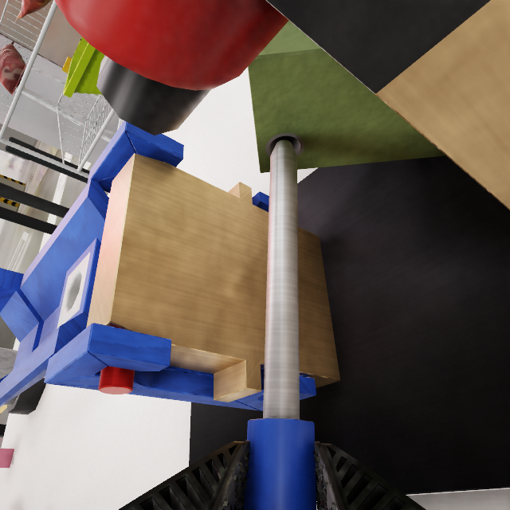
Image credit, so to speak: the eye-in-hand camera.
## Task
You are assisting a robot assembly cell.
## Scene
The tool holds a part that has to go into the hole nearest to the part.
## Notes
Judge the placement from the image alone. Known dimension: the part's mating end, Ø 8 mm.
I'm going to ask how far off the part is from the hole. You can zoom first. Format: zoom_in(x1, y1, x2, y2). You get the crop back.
zoom_in(190, 70, 340, 220)
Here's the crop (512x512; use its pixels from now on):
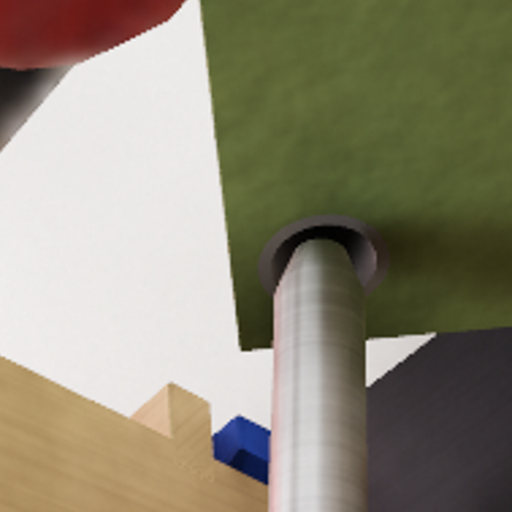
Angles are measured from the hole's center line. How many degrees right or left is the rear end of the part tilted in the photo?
5° left.
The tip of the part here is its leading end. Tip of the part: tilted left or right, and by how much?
Right by 5°
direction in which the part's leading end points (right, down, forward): [0.04, -0.88, 0.47]
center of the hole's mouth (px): [323, 265]
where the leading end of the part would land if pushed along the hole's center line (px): [317, 234]
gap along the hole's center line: 0.27 cm
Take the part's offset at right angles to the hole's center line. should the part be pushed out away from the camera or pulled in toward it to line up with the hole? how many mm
pushed out away from the camera, 3.9 mm
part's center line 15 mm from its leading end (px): [318, 390]
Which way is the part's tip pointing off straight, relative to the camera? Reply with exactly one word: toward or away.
toward
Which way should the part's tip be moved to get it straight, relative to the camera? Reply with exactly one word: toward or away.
away
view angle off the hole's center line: 45 deg
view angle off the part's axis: 47 deg
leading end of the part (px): [320, 256]
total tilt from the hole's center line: 6 deg
